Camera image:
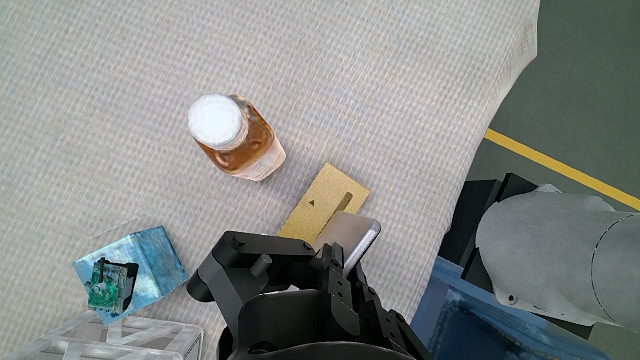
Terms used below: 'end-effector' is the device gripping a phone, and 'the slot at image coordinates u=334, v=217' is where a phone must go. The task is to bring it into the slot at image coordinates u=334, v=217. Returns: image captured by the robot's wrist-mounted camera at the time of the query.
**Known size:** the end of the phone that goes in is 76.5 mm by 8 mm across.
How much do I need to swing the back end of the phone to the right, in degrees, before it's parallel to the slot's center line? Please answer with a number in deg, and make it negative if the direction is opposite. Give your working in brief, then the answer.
Leading end at (321,236)
50 mm back along its center line: (325,242)
If it were straight, that would be at (324,244)
The difference has a component of 1.2 px to the right
At about 0.96 px/mm, that's 1.2 / 0.96 = 1.2 mm
Its back end leans asin(1.2 / 50) = 1° that way, so its leading end points to the left
Answer: -1
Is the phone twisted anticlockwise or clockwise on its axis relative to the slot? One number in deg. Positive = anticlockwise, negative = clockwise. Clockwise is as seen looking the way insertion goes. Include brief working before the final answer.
Across its leading end, its midline runs from (304,259) to (338,214)
Matched to the slot, that would run from (305,260) to (336,213)
So it's rolled about 4° clockwise
Answer: -4
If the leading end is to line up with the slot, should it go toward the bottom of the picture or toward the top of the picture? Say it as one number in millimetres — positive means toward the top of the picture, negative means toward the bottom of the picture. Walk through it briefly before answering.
Leading end at (321,236), slot at (334,217)
Gap along the axis ≈ 27.3 mm
Pushed straight in, it lands at (320,232)
Its miss has a component of 15.0 px toward the bottom of the picture
Scale that way ≈ 0.75 px/mm
Offset = 15.0 / 0.75 = 20.0 mm
Answer: 20.0
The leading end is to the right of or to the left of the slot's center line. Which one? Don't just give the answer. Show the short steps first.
Leading end at (321,236), slot at (334,217)
Gap along the axis ≈ 27.3 mm
Pushed straight in, it lands at (320,232)
Its miss has a component of 14.3 px to the left
Scale that way ≈ 0.75 px/mm
Offset = 14.3 / 0.75 = 19.1 mm
Answer: left
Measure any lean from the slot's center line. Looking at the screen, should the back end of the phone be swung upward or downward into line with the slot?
downward
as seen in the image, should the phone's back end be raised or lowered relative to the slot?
it should be lowered.
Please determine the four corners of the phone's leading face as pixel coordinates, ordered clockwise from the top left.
(335,212), (340,215), (306,261), (301,257)
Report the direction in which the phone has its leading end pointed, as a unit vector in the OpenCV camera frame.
[-0.08, 0.08, 0.99]
